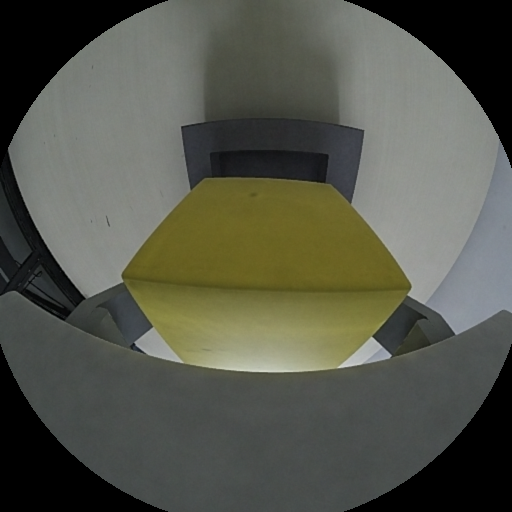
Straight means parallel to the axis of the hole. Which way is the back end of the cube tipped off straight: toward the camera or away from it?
The back end is tipped toward the camera.
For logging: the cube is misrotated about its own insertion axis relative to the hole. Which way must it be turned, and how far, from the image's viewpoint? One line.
counterclockwise 2 degrees
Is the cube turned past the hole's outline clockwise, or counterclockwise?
clockwise
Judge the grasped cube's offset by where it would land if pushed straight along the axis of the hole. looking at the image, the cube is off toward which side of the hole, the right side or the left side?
the left side
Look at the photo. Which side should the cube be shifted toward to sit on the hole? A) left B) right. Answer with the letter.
B
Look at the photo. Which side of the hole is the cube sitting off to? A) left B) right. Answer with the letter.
A
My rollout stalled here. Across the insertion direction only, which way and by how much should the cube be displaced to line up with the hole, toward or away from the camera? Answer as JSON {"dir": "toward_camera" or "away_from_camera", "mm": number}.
{"dir": "toward_camera", "mm": 9.8}
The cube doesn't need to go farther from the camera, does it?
No, it doesn't.
